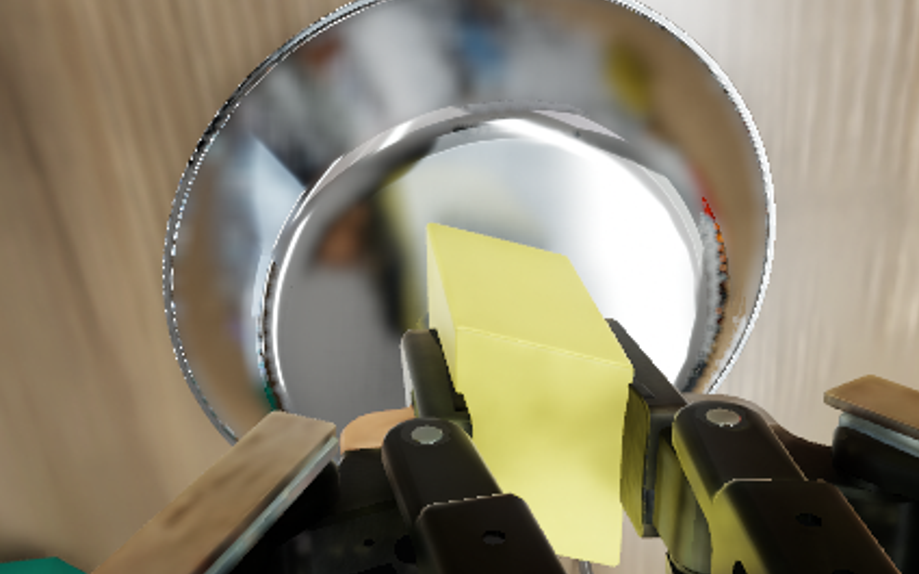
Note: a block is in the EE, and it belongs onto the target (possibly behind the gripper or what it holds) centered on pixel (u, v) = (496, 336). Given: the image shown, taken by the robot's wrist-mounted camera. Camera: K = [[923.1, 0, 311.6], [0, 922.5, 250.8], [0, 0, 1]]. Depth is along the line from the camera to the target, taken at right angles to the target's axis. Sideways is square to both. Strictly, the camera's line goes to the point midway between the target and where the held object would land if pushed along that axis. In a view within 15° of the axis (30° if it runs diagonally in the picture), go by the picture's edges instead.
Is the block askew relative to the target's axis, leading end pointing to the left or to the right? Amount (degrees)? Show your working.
Leading end at (497, 328)
30 mm back along its center line: (529, 417)
If it were straight, that would be at (540, 415)
The difference has a component of 11.3 px to the left
At about 6.07 px/mm, that's 11.3 / 6.07 = 1.9 mm
Its rear end leans asin(1.9 / 30) = 4° that way, so its leading end points to the right
Answer: right, 4 deg
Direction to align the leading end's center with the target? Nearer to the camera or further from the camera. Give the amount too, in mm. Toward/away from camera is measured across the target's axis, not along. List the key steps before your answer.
Leading end at (497, 328), target at (496, 336)
Gap along the axis ≈ 3.8 mm
Pushed straight on, it lands at (492, 319)
Its miss has a component of 16.7 px nearer to the camera
Scale that way ≈ 4.28 px/mm
Offset = 16.7 / 4.28 = 3.9 mm
Answer: further, 3.9 mm
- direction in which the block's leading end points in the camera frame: [0.01, -0.42, 0.91]
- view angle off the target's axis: 33 deg
